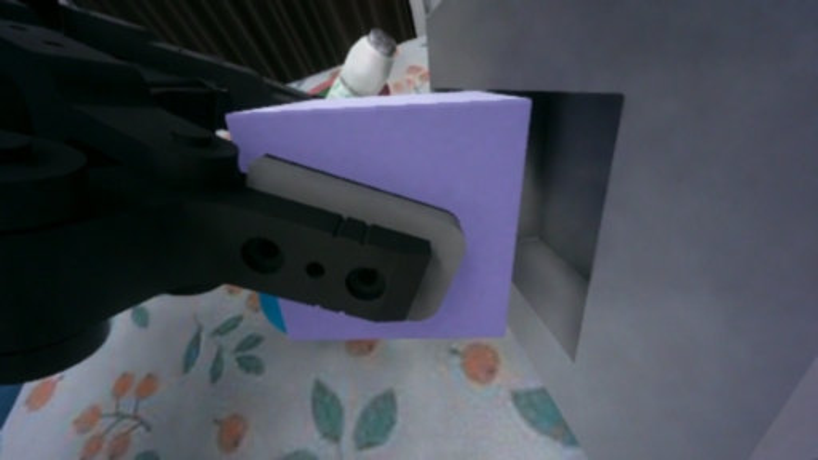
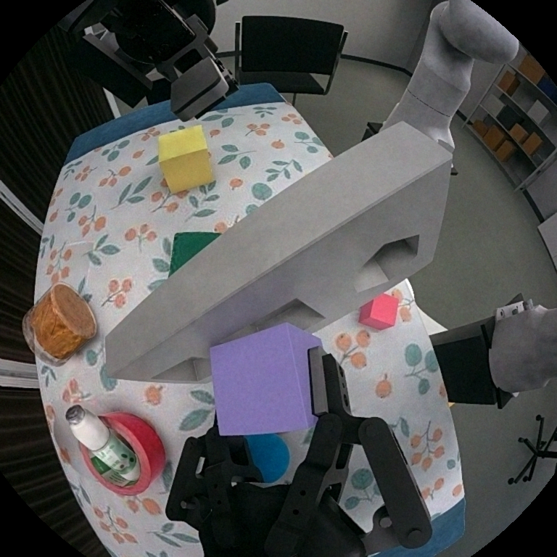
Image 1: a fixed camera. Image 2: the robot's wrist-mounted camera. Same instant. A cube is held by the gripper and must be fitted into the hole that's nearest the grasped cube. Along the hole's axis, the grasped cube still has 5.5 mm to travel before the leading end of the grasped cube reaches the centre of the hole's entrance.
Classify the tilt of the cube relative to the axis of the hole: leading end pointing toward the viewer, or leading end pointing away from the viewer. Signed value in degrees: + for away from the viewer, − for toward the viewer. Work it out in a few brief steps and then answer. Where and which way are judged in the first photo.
Leading end at [489, 196]
10 mm back along its center line: [451, 198]
If it were straight, that would be at [452, 202]
The difference has a component of 1.1 px away from the viewer
At about 0.87 px/mm, that's 1.1 / 0.87 = 1.3 mm
Its tail end leans asin(1.3 / 10) = 7° that way, so its leading end points toward the viewer
Answer: -7

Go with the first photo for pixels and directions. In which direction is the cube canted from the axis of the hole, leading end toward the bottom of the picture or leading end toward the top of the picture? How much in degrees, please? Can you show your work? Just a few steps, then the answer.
Leading end at [489, 196]
10 mm back along its center line: [451, 198]
If it were straight, that would be at [452, 202]
The difference has a component of 4.3 px toward the top of the picture
At about 3.79 px/mm, that's 4.3 / 3.79 = 1.1 mm
Its tail end leans asin(1.1 / 10) = 6° that way, so its leading end points toward the bottom of the picture
Answer: Down, 6°

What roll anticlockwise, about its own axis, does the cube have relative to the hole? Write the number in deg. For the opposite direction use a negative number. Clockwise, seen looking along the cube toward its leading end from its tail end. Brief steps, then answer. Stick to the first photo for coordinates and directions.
Across its leading end, its midline runs from [484, 275] to [496, 93]
Matched to the hole, that would run from [483, 275] to [496, 93]
So it's rolled about 0°
Answer: 0

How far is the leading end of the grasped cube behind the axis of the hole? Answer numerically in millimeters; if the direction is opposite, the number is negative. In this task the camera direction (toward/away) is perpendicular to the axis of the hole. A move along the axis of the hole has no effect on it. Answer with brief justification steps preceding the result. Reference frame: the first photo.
The first photo: leading end at [489, 196], hole at [523, 205]
The second photo: leading end at [268, 343], hole at [277, 330]
Let g be the gap along the axis, d the offset away from the first photo's camera, and s the offset downward in the first photo
s ≈ -3.4 mm
In the first photo it looks 8.1 mm out along the axis: 0.9 g + 0.43 d + 0.01 s = 8.1
In the second photo it looks -7.6 mm across the axis (right is positive): -0.7 d + 0.72 s = -7.6
Solving: g = 5.5 mm, d = 7.4 mm
Answer: 7.4
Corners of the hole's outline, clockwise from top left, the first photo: [486, 89], [625, 93], [574, 363], [485, 246]
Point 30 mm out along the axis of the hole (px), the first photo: [401, 223]
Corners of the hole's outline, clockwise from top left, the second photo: [217, 342], [296, 297], [326, 318], [264, 350]
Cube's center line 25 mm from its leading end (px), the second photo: [275, 384]
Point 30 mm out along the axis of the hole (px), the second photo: [295, 376]
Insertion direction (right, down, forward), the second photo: [-0.34, -0.79, 0.51]
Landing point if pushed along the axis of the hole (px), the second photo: [265, 335]
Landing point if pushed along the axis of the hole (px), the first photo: [509, 193]
